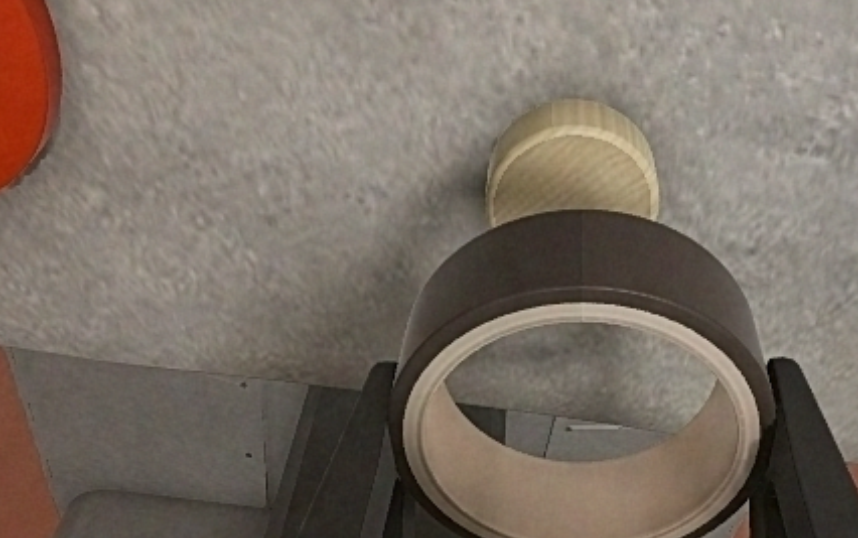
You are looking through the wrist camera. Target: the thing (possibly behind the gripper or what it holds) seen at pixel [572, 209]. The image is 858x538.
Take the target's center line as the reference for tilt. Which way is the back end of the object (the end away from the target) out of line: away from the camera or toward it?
Toward it

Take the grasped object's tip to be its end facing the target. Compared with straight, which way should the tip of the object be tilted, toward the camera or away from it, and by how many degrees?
Toward the camera, 2°

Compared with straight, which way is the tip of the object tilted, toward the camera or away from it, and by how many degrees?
Away from the camera, 2°

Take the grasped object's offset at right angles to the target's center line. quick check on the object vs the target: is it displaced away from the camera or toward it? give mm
toward the camera, 4.5 mm

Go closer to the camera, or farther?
Farther.

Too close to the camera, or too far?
Too close.
